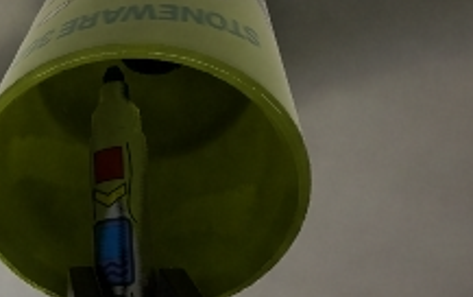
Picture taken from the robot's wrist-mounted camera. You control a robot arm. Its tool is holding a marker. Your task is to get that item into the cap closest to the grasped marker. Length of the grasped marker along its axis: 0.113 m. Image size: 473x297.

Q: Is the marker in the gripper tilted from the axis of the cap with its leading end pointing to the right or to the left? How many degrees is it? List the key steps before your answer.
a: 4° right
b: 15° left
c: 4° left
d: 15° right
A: Leading end at (112, 67)
50 mm back along its center line: (120, 219)
If it were straight, that would be at (74, 216)
The difference has a component of 45.3 px to the right
At about 3.4 px/mm, that's 45.3 / 3.4 = 13.3 mm
Its back end leans asin(13.3 / 50) = 15° that way, so its leading end points to the left
Answer: b
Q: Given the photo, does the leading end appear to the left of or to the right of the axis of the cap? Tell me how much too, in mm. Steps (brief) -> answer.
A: Leading end at (112, 67), cap at (149, 59)
Gap along the axis ≈ 4.9 mm
Pushed straight in, it lands at (116, 53)
Its miss has a component of 33.3 px to the left
Scale that way ≈ 3.22 px/mm
Offset = 33.3 / 3.22 = 10.3 mm
Answer: Left, 10.3 mm
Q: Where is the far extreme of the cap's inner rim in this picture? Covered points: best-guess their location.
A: (145, 72)
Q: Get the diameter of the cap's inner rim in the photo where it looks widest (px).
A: 49 px
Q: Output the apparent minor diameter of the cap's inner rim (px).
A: 27 px
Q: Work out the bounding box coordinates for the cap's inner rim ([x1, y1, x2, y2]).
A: [124, 45, 173, 73]
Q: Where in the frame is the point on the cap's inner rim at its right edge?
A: (173, 64)
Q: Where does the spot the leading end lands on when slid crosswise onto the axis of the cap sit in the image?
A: (145, 74)
